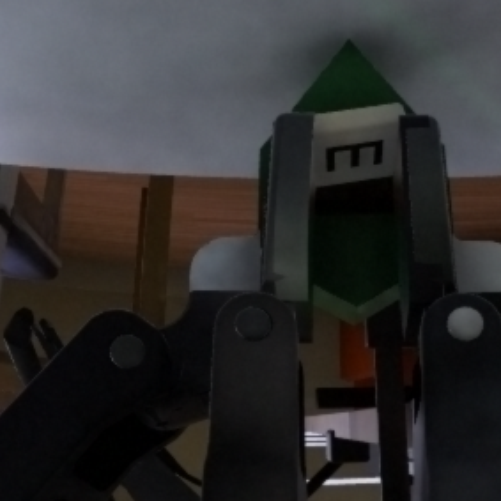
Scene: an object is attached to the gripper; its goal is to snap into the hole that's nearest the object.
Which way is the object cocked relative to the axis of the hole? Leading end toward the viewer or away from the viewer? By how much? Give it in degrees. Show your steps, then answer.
If it were straight, the object would be seen about 20° from end-on
It's seen about 34° from end-on
Its tail end leans 34 - 20 = 14° away from the viewer, so its leading end points toward the viewer
So: Toward, 14 degrees
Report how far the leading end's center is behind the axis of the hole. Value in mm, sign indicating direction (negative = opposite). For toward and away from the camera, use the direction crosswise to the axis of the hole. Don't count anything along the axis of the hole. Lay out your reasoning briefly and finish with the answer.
Leading end at [355, 173], hole at [354, 198]
Gap along the axis ≈ 2.8 mm
Pushed straight in, it lands at [354, 178]
Its miss has a component of 20.1 px away from the viewer
Scale that way ≈ 4.52 px/mm
Offset = 20.1 / 4.52 = 4.4 mm
So: 4.4
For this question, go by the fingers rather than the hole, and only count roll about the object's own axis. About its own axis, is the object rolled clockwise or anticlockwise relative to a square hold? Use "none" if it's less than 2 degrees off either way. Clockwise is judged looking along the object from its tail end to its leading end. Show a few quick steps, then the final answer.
Across its leading end, its midline runs from [309, 180] to [399, 166]
Square in the fingers, that would run from [309, 173] to [400, 173]
So it's rolled about 11° anticlockwise
So: Anticlockwise
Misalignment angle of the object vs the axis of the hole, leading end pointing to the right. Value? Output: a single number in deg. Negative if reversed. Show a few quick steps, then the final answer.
Leading end at [355, 173]
10 mm back along its center line: [355, 145]
If it were straight, that would be at [356, 156]
The difference has a component of 1.1 px to the left
At about 5.19 px/mm, that's 1.1 / 5.19 = 0.2 mm
Its tail end leans asin(0.2 / 10) = 1° that way, so its leading end points to the right
So: 1
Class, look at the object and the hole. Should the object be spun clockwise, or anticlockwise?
clockwise
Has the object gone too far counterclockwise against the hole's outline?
Yes
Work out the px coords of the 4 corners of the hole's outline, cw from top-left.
[304, 184], [402, 182], [404, 211], [304, 213]
